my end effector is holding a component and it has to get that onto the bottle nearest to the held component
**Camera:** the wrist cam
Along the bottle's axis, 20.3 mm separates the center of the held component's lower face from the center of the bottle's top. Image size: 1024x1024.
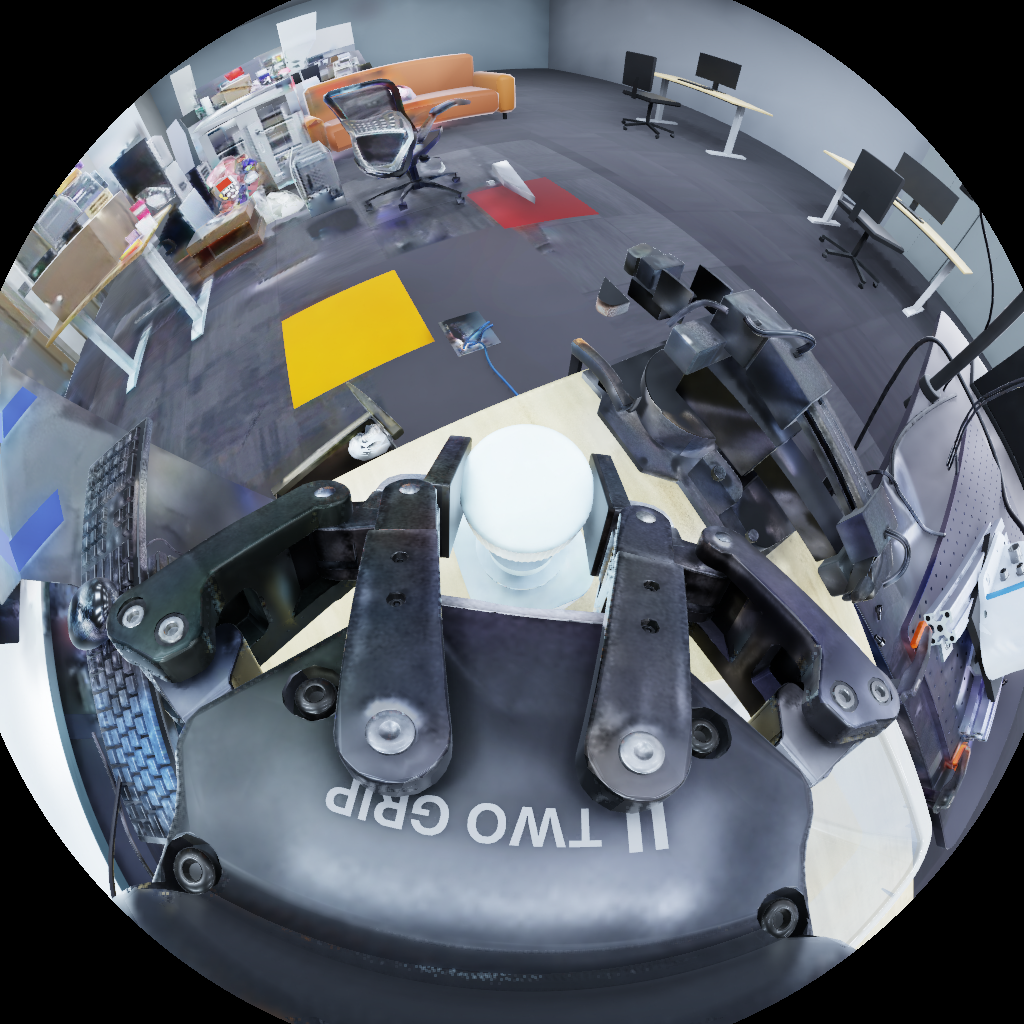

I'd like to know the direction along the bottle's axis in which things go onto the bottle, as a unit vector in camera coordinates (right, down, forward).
[0.02, 0.33, 0.95]
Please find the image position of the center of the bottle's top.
(522, 535)
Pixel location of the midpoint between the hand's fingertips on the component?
(526, 471)
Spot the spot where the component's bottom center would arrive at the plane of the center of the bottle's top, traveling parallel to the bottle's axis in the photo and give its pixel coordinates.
(524, 520)
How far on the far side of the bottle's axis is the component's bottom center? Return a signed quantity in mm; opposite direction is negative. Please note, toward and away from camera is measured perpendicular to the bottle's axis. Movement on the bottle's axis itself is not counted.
5.8
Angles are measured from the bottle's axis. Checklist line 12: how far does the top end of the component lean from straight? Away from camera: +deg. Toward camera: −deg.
-6°
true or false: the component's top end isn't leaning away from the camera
true
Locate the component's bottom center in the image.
(525, 502)
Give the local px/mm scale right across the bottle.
2.6
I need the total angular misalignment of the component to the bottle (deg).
6 degrees
